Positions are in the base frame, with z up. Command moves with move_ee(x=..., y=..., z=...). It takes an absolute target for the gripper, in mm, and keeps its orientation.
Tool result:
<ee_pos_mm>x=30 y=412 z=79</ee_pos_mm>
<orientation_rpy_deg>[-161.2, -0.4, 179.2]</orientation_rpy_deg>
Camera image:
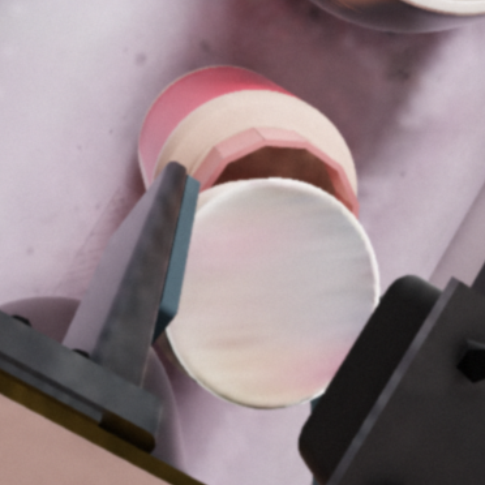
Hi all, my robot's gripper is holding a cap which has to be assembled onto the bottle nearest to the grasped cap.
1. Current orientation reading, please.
[-161.2, -0.4, 179.2]
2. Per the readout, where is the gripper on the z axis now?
79 mm
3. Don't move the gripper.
move_ee(x=30, y=412, z=79)
